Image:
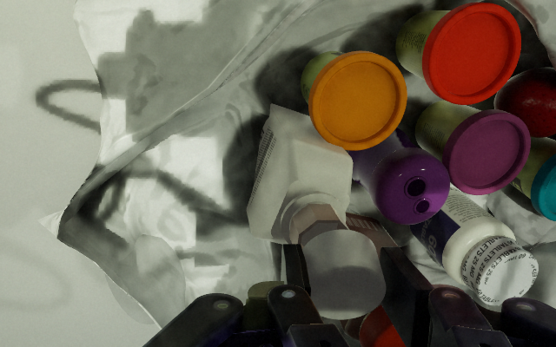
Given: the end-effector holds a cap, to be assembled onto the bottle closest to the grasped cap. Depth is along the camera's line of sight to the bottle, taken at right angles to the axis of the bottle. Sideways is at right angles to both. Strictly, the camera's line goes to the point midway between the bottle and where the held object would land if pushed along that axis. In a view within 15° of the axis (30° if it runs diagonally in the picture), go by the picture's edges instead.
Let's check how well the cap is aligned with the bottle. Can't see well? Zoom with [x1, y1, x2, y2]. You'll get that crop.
[270, 210, 400, 340]
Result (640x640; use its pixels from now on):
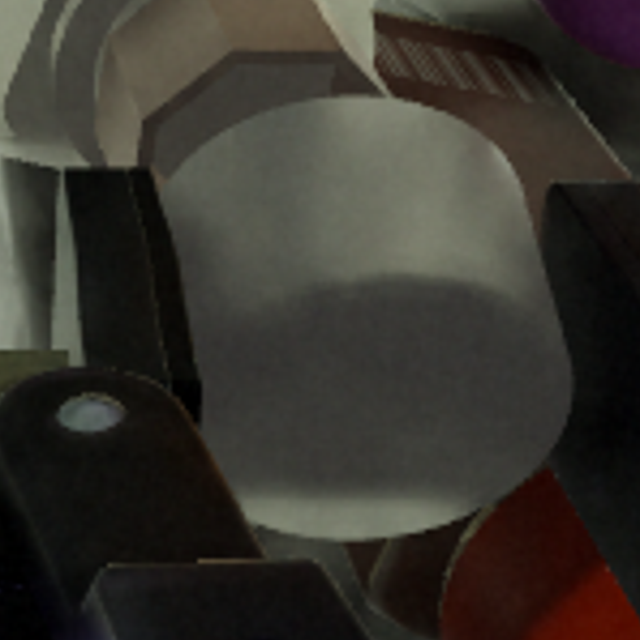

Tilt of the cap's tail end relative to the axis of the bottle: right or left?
left

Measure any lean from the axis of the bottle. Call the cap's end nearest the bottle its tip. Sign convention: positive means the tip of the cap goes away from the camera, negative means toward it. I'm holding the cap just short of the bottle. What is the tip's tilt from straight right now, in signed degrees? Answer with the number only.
-5

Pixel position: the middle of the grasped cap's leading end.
(336, 238)

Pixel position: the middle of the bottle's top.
(268, 171)

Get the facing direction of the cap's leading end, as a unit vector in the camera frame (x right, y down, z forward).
[-0.02, -0.56, 0.83]

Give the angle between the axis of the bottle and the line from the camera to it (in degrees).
37°

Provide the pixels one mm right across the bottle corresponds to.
11.9

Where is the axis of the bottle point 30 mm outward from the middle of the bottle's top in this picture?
(383, 403)

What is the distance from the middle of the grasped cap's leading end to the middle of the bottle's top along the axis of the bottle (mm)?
10.9 mm

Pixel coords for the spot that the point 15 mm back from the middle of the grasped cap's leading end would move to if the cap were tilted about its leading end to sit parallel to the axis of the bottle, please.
(397, 358)

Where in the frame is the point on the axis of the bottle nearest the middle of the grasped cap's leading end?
(305, 246)

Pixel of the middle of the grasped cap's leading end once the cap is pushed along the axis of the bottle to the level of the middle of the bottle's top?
(297, 163)

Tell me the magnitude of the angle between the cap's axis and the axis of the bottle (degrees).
13°
